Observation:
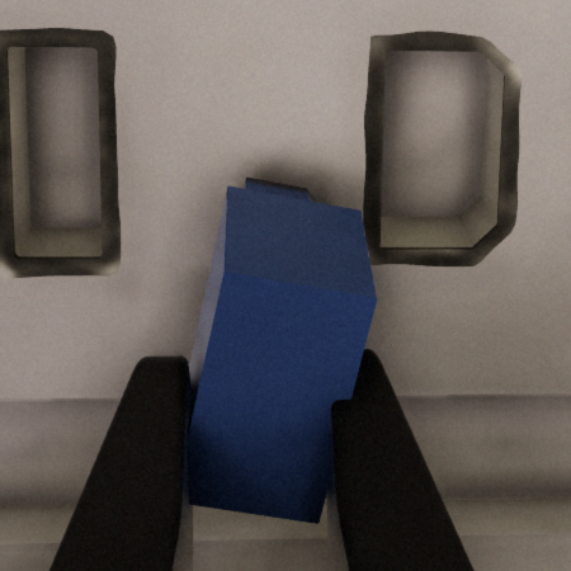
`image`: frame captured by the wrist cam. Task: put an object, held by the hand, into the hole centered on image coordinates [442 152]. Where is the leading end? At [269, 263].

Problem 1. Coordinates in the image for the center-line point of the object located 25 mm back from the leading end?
[273, 395]
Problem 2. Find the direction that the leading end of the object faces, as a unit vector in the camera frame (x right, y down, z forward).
[-0.09, -0.35, 0.93]
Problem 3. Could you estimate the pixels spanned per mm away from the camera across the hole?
10.0
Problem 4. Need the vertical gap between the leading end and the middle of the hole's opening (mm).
2 mm
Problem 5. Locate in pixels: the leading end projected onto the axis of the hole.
[444, 156]
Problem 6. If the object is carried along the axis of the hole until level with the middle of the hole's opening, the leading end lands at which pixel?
[269, 257]
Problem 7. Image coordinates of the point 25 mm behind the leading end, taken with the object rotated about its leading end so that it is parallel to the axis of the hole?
[271, 361]
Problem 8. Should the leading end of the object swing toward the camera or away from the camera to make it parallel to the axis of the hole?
away
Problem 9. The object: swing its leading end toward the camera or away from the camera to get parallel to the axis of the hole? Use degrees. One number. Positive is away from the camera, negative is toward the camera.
7
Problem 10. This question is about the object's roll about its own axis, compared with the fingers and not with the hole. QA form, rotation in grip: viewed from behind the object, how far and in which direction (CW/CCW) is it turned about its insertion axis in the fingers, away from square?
12° CW
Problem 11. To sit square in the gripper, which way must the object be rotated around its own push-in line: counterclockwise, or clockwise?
It must be rotated counterclockwise, by 12 degrees.
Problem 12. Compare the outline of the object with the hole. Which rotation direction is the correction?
Counterclockwise
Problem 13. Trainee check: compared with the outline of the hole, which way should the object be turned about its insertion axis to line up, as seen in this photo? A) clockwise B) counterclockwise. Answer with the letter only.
B
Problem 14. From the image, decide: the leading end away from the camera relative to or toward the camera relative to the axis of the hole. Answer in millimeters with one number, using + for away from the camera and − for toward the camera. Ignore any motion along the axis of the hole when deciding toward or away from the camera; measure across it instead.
6
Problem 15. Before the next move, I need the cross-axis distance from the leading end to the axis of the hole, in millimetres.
20 mm
